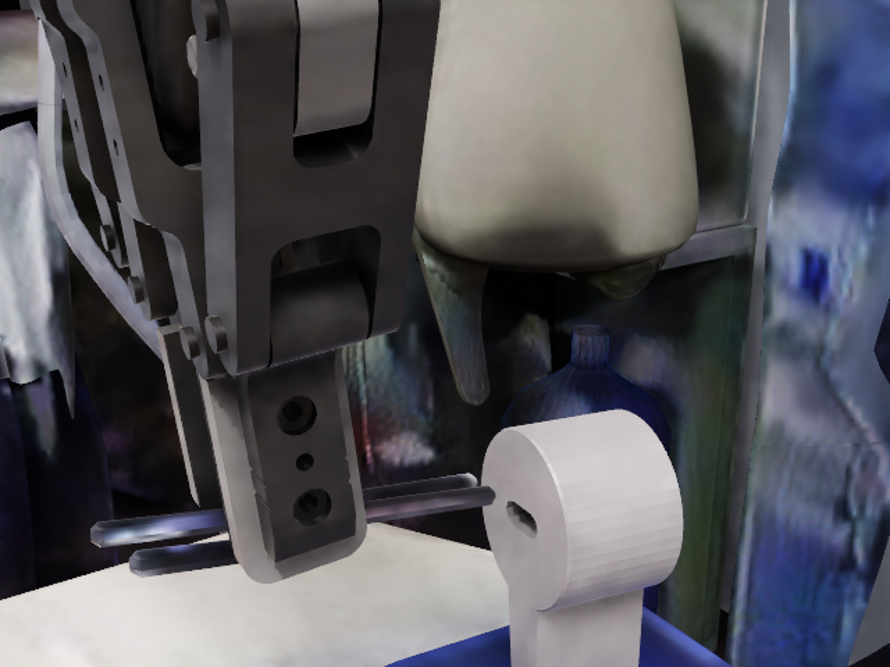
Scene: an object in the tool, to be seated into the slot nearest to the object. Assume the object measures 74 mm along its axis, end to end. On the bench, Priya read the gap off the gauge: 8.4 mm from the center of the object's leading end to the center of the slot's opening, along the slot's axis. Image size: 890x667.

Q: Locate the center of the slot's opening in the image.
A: (521, 519)
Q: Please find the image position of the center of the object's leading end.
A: (484, 488)
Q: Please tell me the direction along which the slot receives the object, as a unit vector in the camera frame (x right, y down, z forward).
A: [0.91, -0.12, 0.40]
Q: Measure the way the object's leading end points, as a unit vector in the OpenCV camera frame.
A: [0.91, -0.08, 0.41]
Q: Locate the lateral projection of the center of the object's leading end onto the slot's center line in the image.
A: (484, 527)
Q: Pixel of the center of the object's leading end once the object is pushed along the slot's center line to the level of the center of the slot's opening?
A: (522, 480)
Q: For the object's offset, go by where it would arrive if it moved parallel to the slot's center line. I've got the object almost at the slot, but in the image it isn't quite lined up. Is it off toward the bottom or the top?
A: top
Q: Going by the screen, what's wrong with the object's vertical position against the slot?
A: It's high
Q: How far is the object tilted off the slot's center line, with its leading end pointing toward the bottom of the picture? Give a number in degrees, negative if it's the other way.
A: 2
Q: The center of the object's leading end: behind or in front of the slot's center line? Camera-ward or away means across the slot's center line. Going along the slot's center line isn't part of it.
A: in front
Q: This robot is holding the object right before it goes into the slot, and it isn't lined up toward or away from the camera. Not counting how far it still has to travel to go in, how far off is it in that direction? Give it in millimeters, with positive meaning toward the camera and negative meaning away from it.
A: +4 mm
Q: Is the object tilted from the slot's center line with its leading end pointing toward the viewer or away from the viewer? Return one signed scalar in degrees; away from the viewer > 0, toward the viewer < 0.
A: 1
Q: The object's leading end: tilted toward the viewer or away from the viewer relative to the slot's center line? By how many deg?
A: away, 1°
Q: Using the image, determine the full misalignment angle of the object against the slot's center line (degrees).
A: 2°
